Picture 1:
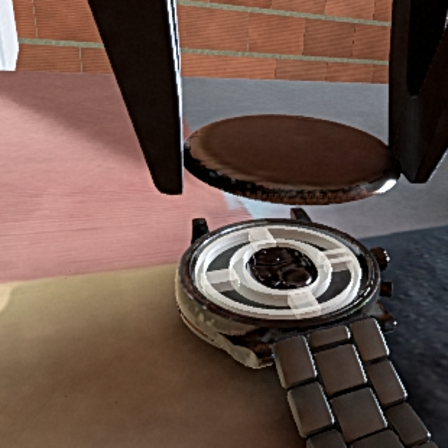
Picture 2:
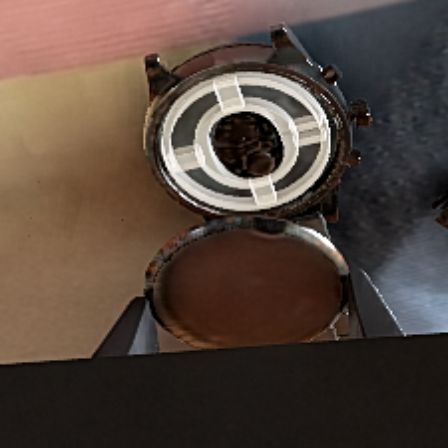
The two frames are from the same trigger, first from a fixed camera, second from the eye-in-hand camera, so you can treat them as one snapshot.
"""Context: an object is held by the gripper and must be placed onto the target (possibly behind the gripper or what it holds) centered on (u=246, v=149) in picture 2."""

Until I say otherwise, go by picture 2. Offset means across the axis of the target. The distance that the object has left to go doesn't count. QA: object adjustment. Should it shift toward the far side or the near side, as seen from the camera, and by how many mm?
Near side, 10.3 mm
